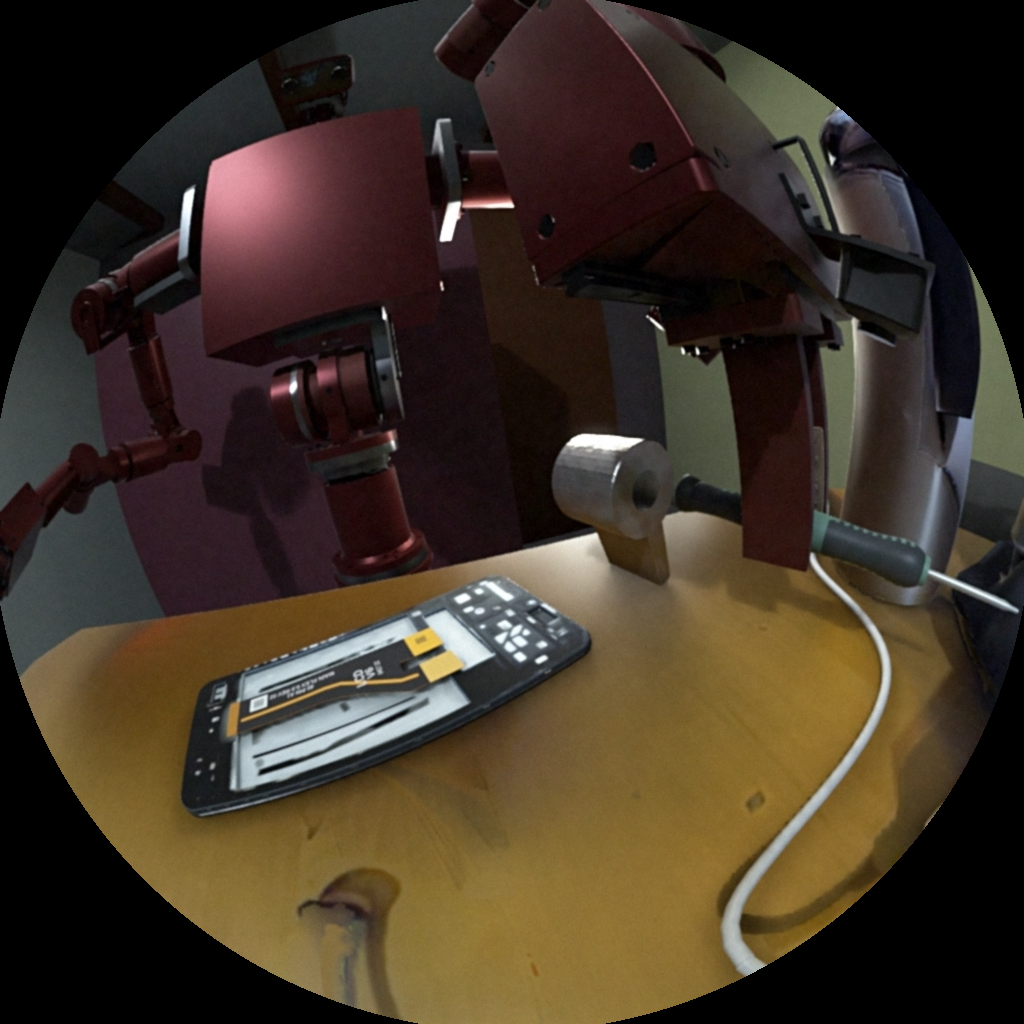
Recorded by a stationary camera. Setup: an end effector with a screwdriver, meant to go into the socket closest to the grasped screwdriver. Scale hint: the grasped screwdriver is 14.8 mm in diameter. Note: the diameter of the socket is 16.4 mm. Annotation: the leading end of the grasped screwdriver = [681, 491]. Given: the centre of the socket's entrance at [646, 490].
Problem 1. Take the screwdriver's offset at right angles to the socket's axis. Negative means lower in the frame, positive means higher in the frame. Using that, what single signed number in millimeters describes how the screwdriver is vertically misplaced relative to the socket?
+2.6 mm
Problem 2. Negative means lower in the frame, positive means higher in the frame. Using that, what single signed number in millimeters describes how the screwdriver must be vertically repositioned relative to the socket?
-2.6 mm
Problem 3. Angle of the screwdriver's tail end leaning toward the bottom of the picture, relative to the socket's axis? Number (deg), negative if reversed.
+3
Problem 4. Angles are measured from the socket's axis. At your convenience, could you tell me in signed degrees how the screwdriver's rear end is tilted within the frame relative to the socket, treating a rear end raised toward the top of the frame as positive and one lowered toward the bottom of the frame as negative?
-3°
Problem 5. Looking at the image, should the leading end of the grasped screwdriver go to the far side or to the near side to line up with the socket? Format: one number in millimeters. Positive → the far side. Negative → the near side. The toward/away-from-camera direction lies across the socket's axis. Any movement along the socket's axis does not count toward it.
-10.8
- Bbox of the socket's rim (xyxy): [632, 469, 658, 511]
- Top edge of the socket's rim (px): [650, 470]
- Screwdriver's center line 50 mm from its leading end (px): [799, 527]
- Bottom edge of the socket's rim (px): [641, 511]
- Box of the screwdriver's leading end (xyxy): [671, 474, 690, 508]
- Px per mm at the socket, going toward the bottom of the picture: 2.6
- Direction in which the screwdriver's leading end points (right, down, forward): [-0.50, -0.26, 0.83]
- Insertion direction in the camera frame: [-0.50, -0.21, 0.84]
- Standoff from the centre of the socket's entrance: 9.4 mm
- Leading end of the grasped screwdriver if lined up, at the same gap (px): [665, 495]
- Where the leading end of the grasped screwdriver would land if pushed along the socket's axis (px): [662, 487]
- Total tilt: 3°
